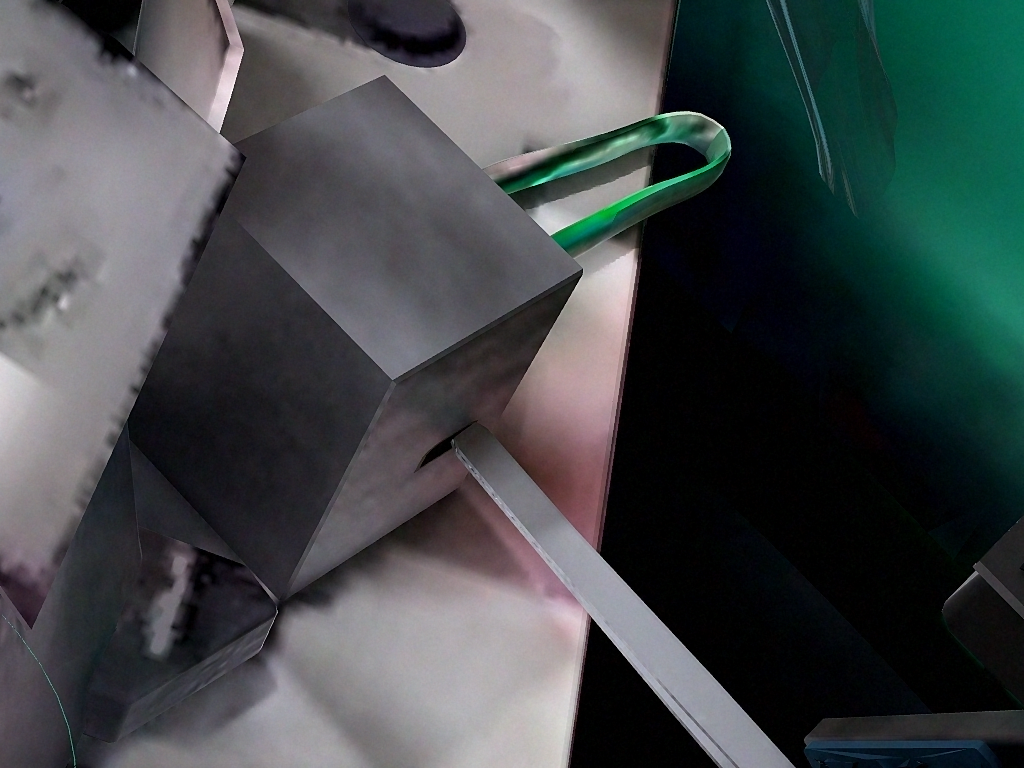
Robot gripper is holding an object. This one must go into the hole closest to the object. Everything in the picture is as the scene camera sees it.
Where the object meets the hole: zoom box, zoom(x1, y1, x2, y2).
zoom(370, 340, 600, 570)
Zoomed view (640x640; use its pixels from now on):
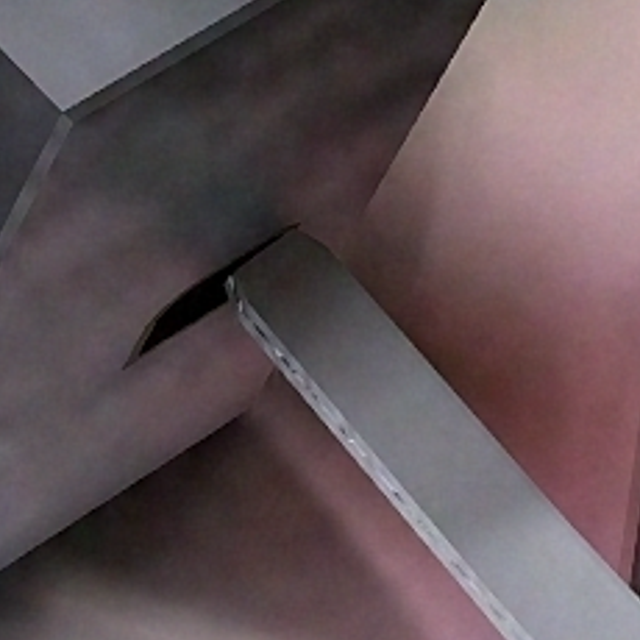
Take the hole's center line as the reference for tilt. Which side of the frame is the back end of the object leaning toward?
Left
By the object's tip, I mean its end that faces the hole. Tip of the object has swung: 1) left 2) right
2
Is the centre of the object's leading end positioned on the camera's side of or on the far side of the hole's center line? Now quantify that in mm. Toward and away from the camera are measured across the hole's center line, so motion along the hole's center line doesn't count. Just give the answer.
0.9 mm to the camera's side
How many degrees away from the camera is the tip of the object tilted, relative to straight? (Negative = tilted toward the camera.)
-9°
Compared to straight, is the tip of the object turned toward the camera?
Yes
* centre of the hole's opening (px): [214, 291]
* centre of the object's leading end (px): [259, 254]
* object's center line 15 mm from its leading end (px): [420, 433]
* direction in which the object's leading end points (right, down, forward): [-0.67, -0.74, 0.10]
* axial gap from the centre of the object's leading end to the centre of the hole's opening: 0.5 mm
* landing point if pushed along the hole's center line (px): [253, 248]
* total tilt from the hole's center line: 9°
